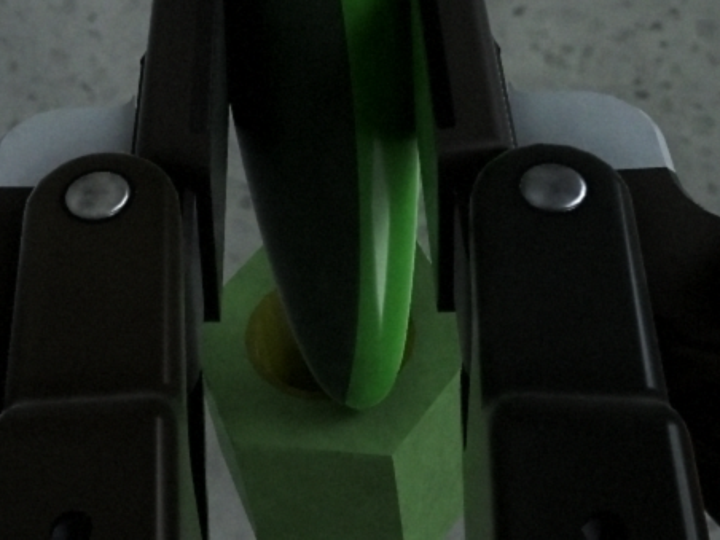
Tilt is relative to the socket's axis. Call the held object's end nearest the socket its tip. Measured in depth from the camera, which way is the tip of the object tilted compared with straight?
Toward the camera
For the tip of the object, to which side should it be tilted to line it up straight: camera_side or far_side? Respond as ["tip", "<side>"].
["tip", "far_side"]
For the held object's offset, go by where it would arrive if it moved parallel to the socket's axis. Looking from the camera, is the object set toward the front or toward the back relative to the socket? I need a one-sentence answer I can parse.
It is set toward the front.
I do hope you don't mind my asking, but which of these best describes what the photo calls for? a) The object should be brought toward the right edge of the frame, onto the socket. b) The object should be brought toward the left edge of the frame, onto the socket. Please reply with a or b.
b
